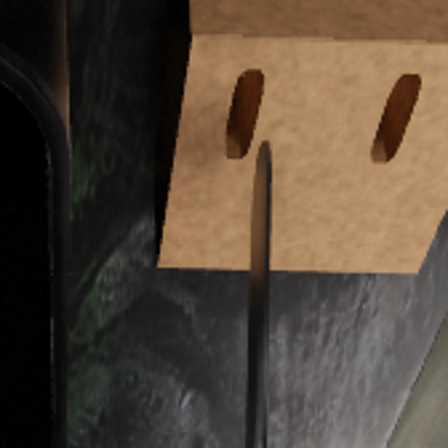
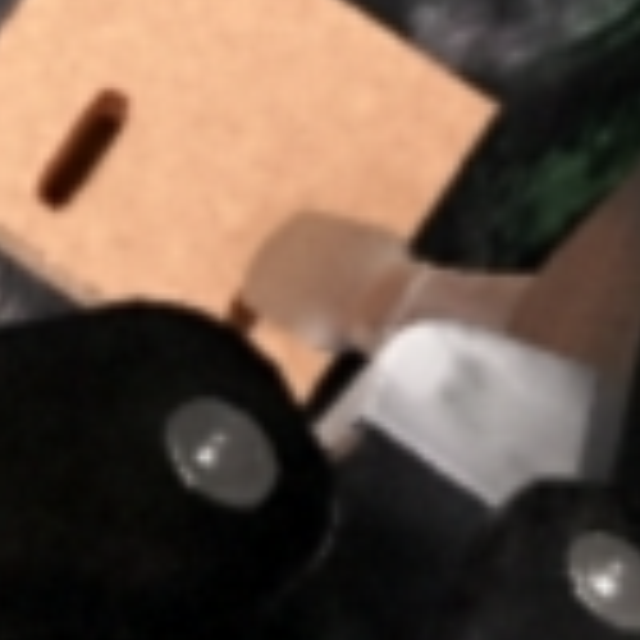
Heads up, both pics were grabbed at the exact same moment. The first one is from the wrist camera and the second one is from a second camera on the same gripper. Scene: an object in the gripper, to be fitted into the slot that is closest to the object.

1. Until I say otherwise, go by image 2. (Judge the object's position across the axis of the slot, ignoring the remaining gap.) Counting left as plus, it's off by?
2.8 mm

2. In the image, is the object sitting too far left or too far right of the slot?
Left

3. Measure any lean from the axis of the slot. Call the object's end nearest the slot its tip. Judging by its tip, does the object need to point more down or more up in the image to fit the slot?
down

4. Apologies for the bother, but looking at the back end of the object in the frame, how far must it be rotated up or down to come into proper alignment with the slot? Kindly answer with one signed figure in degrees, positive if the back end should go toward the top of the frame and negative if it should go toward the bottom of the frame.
+9°

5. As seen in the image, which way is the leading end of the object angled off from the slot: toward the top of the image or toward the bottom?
top

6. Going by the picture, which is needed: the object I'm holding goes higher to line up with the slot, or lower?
lower

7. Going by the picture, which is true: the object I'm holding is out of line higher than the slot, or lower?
higher

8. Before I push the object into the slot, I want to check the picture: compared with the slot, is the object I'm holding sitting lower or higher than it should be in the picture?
higher
